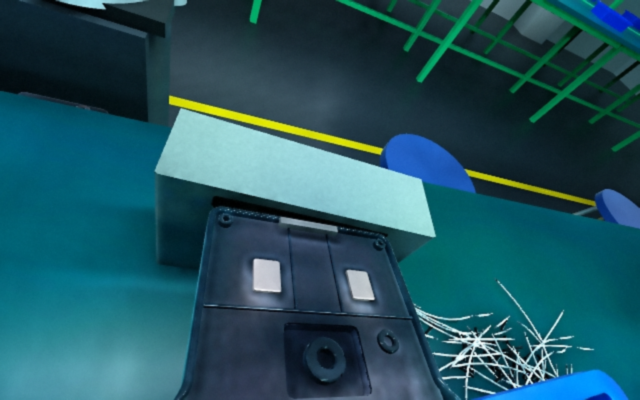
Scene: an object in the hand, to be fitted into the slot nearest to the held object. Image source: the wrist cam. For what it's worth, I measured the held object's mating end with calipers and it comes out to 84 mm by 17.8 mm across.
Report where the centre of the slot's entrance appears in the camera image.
(302, 226)
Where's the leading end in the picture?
(302, 232)
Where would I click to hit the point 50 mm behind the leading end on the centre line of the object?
(316, 340)
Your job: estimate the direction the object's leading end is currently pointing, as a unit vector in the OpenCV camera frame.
[-0.14, -0.68, 0.72]
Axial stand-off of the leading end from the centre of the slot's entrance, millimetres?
4.3 mm
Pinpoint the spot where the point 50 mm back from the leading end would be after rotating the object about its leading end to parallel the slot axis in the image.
(298, 349)
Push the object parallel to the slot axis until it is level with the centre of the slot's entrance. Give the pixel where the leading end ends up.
(302, 224)
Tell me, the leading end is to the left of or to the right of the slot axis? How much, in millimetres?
left, 0.1 mm
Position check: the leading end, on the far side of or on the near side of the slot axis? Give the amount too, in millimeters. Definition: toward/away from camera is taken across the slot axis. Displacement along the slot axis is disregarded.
near side, 1.7 mm
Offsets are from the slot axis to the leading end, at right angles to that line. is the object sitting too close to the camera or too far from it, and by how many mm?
too close to the camera, 1.7 mm
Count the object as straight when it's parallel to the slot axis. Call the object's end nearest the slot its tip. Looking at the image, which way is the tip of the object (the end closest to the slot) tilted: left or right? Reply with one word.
left
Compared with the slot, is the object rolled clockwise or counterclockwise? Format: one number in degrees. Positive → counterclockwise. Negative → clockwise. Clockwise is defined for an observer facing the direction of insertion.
-1
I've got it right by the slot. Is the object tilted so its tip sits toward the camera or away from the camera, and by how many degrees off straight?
Tip away from the camera, 10°
